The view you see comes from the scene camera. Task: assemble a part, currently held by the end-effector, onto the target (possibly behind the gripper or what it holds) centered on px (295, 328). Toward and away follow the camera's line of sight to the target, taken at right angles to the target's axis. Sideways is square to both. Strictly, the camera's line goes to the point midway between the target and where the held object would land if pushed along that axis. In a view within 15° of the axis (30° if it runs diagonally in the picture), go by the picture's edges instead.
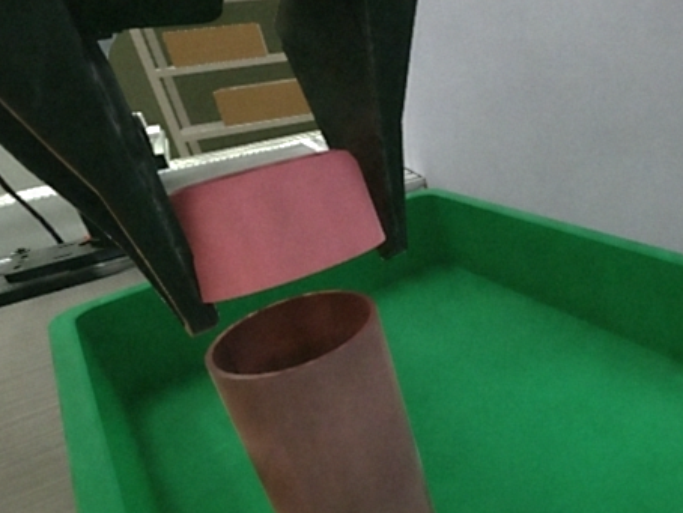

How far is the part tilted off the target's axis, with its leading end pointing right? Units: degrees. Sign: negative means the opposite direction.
3

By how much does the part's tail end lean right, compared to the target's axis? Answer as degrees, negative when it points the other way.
-3

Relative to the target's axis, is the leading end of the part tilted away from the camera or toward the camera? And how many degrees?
toward, 14 degrees

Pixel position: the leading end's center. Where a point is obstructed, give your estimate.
(298, 266)

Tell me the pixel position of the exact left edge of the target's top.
(203, 359)

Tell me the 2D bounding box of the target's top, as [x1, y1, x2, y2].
[204, 289, 375, 379]

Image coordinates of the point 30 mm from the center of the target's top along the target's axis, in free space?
(255, 221)

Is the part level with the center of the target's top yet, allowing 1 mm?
no

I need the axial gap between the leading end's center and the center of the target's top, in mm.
16.0 mm

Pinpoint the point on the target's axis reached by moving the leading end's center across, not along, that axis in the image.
(274, 274)
